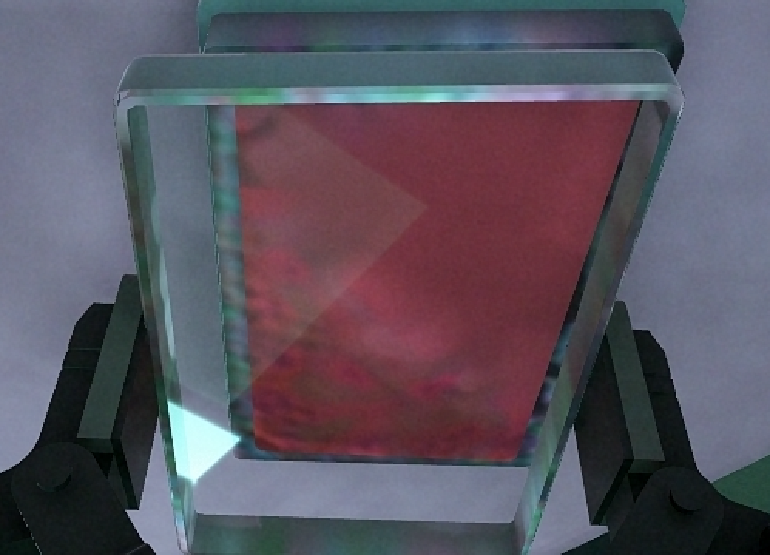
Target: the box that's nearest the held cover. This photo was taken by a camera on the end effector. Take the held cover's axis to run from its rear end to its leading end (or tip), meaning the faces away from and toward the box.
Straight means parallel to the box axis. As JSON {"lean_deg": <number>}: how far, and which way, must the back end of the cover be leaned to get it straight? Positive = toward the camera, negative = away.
{"lean_deg": -4.0}

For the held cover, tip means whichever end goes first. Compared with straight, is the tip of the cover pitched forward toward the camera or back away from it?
The tip is pitched back away from the camera.

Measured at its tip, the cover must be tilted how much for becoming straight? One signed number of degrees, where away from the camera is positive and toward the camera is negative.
-4.0°

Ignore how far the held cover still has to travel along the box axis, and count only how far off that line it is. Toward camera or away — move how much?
1.3 mm away from the camera.

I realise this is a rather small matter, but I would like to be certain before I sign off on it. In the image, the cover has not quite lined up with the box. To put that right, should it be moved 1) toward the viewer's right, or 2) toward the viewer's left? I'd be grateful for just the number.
1

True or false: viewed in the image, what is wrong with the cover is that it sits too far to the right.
False
